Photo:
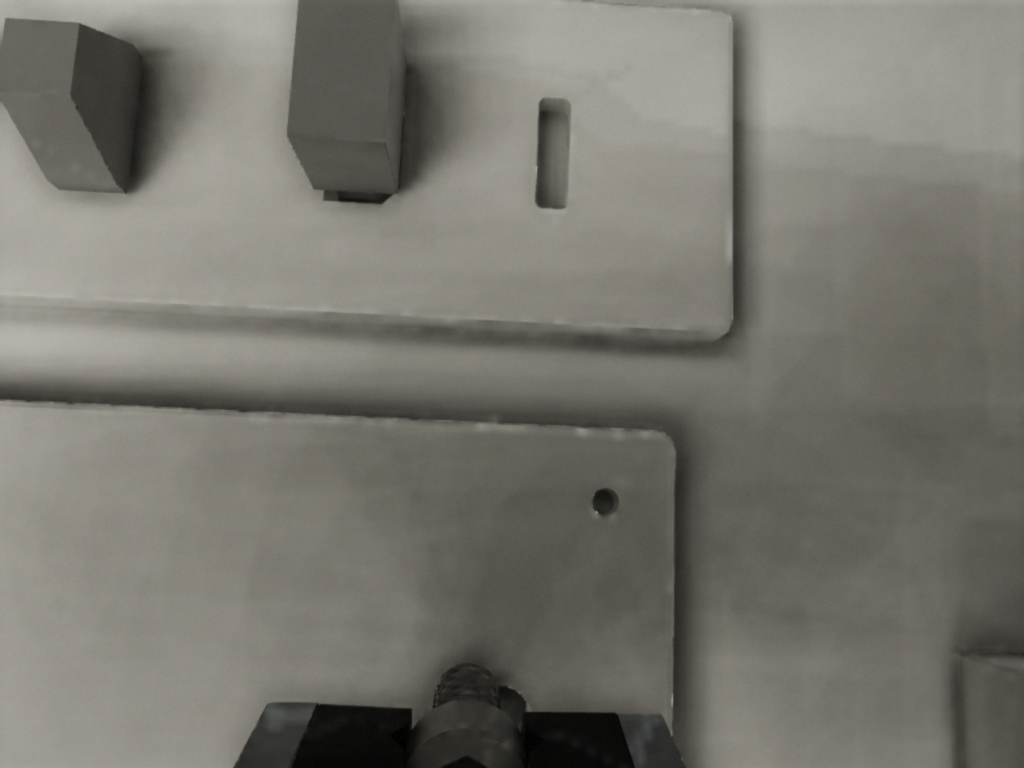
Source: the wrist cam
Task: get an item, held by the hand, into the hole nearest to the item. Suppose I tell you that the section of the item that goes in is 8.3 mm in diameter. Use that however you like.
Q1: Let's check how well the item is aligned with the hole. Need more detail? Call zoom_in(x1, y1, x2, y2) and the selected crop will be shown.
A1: zoom_in(330, 558, 540, 768)
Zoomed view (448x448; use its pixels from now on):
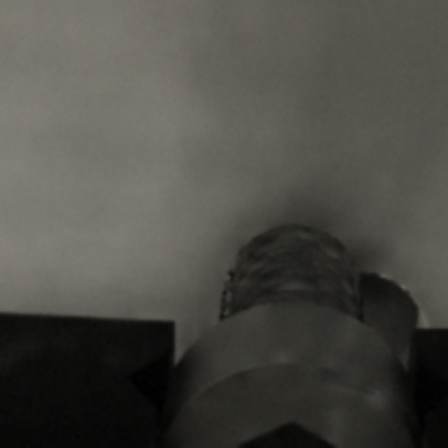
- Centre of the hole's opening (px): [361, 345]
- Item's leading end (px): [292, 291]
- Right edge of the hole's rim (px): [429, 344]
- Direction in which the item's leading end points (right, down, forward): [-0.04, 0.04, 1.00]
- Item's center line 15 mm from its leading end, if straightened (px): [290, 358]
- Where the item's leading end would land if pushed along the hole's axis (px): [293, 280]
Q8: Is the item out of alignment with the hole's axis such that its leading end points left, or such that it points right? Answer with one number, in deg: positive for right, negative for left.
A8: 0
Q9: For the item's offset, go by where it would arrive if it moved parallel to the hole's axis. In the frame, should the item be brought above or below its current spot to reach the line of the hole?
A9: Below
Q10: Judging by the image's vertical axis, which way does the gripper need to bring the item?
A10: Down
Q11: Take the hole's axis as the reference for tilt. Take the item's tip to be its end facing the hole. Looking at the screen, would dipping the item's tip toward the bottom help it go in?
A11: Yes
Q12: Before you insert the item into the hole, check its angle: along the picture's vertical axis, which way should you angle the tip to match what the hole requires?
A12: Down
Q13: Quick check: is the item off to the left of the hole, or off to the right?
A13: It's off to the left.
